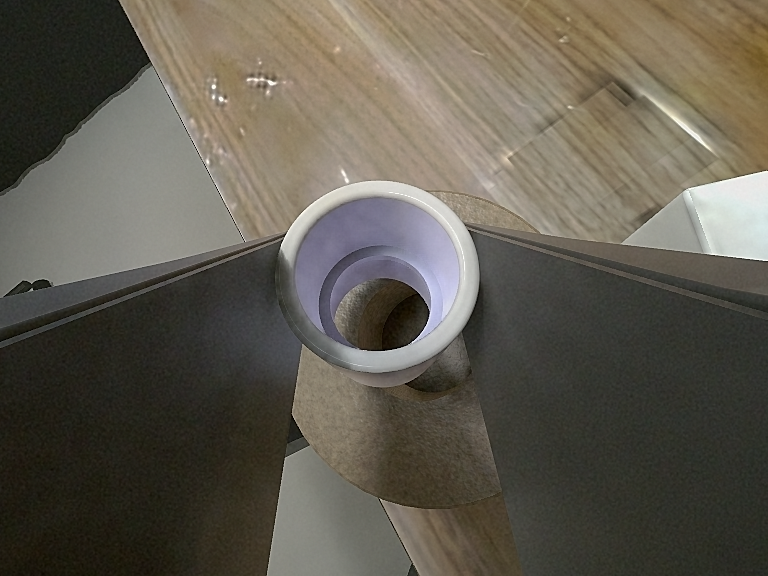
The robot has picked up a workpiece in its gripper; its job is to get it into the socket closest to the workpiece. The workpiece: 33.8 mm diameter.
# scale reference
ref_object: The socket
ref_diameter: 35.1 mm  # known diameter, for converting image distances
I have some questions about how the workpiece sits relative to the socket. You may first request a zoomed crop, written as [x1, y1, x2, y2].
[190, 120, 590, 520]
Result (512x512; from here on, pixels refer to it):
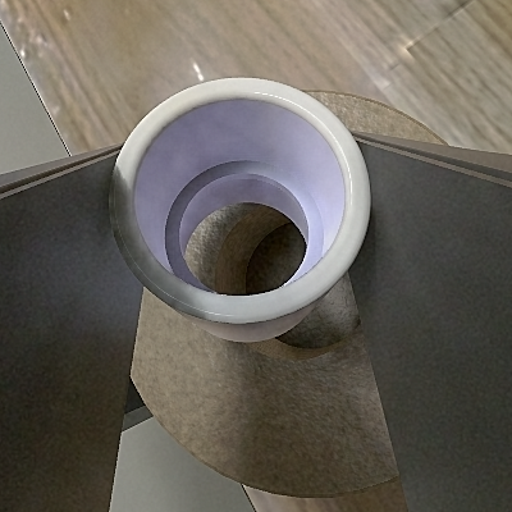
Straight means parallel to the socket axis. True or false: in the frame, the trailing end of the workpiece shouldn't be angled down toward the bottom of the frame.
False
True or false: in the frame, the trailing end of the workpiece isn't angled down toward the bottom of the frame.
True
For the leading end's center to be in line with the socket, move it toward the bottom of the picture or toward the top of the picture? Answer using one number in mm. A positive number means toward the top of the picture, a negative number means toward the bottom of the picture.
-3.1
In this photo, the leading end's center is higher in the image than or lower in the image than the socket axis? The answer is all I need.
higher
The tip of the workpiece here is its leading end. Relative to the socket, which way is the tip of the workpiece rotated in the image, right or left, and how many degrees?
Left, 14 degrees
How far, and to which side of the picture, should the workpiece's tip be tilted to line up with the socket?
14° to the right
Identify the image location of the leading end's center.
[246, 262]
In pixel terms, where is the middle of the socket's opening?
[289, 277]
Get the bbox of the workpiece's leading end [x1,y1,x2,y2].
[170, 190, 324, 342]
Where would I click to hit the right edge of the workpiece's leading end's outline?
[324, 264]
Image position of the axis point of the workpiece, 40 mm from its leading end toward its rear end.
[240, 197]
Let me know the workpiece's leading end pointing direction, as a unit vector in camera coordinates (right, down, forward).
[0.02, 0.31, 0.95]
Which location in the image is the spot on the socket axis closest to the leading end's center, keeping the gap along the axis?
[285, 276]
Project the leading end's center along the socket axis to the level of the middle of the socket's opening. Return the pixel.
[252, 264]
